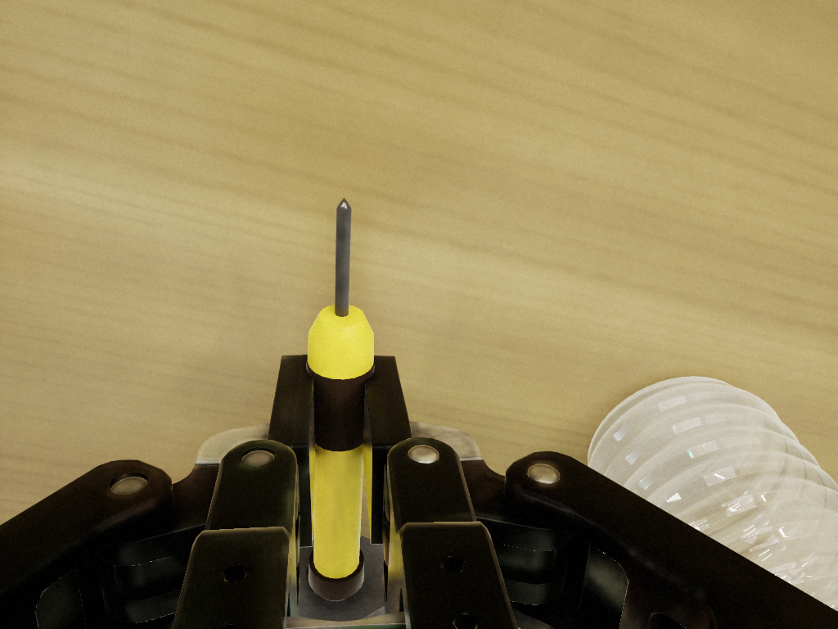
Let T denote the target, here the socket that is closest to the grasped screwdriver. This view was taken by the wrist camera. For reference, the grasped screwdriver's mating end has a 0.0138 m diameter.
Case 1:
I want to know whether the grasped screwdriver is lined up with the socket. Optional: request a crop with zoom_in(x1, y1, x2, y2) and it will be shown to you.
zoom_in(230, 349, 510, 629)
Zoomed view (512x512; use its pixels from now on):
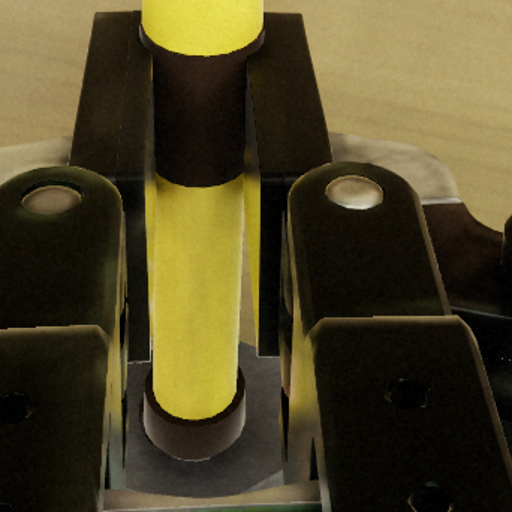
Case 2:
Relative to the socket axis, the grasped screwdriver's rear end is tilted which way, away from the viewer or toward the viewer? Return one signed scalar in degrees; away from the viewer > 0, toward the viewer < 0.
-1
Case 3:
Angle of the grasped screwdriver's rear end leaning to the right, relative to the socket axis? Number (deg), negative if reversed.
-1
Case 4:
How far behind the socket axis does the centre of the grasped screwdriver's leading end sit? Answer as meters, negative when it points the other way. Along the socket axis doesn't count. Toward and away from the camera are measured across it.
-0.005
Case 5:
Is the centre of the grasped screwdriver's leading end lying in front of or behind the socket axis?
In front
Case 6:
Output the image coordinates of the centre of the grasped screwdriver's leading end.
(194, 430)
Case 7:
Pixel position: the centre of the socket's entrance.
(193, 412)
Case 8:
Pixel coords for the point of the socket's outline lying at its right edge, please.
(247, 412)
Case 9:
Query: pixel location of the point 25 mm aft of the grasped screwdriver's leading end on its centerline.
(197, 301)
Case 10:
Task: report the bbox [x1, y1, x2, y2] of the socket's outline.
[138, 370, 247, 457]
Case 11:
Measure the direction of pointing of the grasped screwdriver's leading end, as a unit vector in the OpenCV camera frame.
[-0.07, 0.86, 0.51]
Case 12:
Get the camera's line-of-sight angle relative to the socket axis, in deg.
40°
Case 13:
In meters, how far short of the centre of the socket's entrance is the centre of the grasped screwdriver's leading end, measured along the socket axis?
0.002 m
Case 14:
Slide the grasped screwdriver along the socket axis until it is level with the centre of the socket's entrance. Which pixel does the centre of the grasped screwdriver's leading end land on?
(193, 441)
